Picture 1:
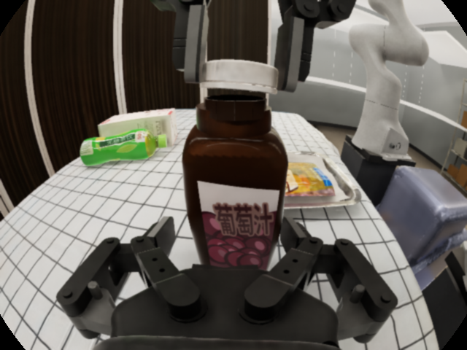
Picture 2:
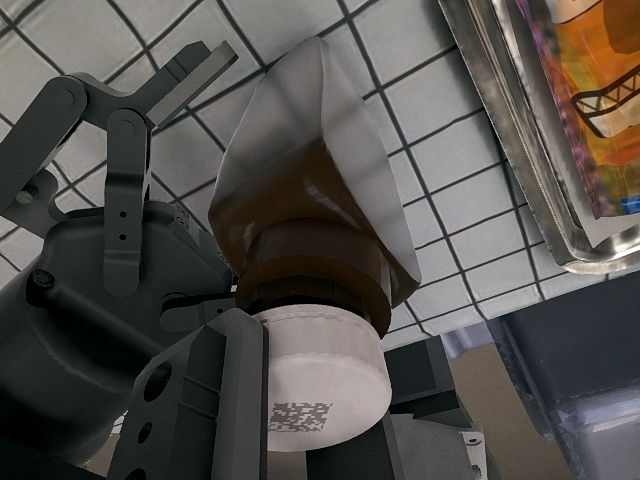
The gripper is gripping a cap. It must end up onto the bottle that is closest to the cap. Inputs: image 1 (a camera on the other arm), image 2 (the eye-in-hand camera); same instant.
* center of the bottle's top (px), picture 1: [235, 97]
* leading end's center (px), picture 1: [238, 90]
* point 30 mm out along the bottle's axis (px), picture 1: [236, 41]
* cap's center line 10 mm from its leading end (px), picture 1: [240, 71]
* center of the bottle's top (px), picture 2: [301, 338]
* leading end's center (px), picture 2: [299, 359]
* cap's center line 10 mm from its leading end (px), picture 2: [302, 399]
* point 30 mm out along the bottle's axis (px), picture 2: [295, 476]
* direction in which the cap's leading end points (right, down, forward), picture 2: [-0.11, -0.63, 0.77]
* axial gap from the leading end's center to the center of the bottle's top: 4.1 mm
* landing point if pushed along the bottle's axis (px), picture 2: [300, 345]
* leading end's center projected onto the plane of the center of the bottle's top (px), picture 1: [238, 97]
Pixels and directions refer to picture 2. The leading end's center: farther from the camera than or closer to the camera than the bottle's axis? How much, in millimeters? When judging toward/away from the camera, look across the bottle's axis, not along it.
farther, 2.4 mm
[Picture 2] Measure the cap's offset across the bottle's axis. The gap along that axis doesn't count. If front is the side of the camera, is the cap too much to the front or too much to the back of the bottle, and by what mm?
Too much to the back, 2.4 mm.
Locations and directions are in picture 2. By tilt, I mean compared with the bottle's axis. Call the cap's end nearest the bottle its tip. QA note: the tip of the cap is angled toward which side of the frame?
Left
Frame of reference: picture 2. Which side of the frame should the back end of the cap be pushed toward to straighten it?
Left
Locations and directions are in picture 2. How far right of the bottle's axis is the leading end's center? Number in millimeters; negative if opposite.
-0.3
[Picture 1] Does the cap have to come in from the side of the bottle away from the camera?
No
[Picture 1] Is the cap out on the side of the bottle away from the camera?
No
